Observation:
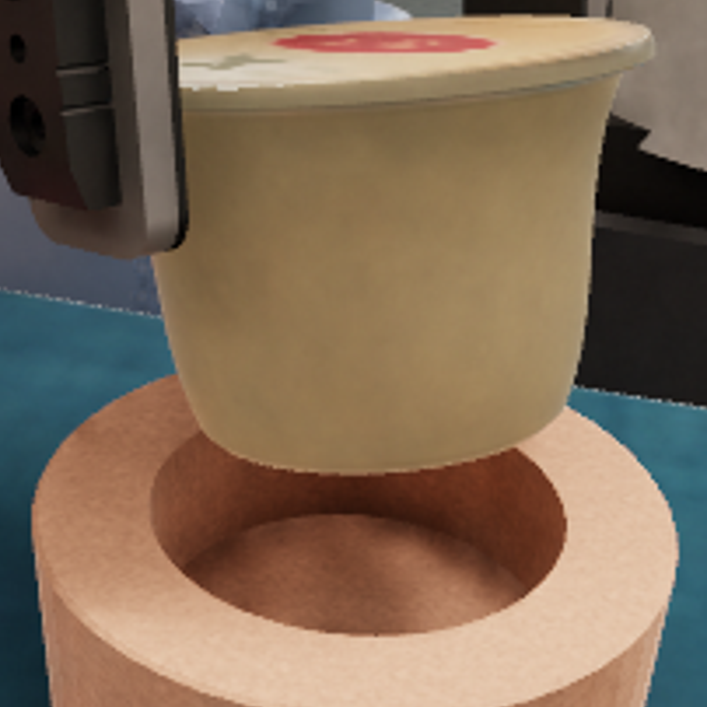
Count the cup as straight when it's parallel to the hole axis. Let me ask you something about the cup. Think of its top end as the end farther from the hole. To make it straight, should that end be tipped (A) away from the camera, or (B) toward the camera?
B
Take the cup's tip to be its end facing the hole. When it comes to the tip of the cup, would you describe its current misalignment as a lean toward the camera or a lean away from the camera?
Toward
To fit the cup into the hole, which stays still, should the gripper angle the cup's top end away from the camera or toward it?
Angle the top end 14 degrees toward the camera.
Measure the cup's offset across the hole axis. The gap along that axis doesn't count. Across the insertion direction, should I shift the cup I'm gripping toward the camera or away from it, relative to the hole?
I should shift it toward the camera.
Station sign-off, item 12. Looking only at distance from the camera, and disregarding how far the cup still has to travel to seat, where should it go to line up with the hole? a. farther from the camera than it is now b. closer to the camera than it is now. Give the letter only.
b
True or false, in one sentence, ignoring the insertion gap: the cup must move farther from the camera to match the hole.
False, it must not move farther from the camera.
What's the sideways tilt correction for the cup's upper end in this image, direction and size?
Right, 8°
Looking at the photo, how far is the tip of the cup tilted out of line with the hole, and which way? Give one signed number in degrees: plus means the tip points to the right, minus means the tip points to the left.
8°
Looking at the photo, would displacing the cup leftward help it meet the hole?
Yes
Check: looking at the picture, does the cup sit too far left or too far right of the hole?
Too far right
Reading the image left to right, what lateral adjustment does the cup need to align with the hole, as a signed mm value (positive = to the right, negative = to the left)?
-3 mm
